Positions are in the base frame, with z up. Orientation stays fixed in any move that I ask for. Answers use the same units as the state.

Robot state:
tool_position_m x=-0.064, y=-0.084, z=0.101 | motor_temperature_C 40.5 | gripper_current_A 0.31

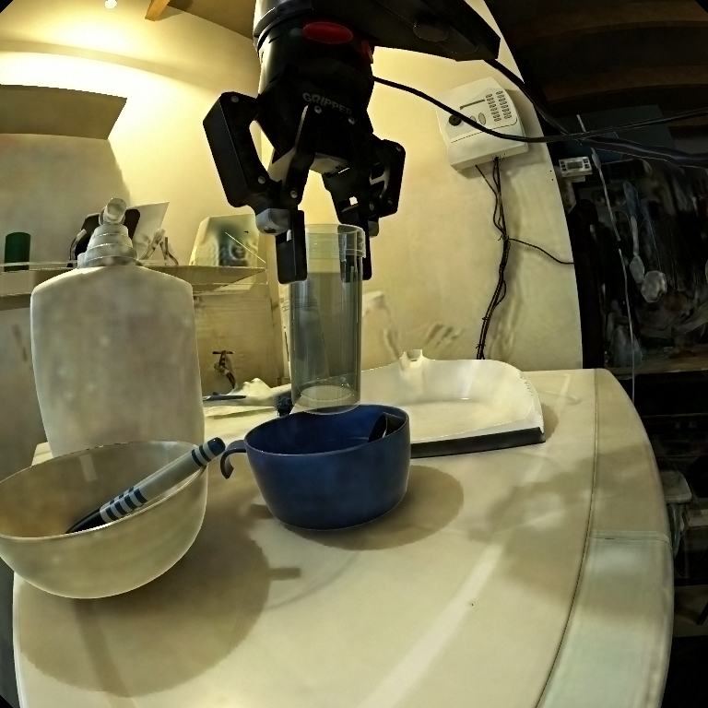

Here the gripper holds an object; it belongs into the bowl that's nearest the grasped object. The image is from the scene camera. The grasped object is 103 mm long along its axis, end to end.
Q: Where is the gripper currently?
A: x=-0.064, y=-0.084, z=0.101
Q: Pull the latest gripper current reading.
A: 0.31 A
